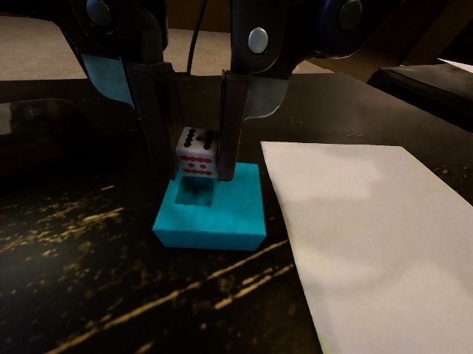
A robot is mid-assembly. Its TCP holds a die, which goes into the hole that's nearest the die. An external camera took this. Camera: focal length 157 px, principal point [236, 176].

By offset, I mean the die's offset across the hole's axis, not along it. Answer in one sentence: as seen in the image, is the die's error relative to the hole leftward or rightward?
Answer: Its error is rightward.
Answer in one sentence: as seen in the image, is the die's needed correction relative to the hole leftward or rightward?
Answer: Its needed correction is leftward.
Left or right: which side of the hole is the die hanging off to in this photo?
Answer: right
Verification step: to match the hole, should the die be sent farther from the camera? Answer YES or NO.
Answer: NO
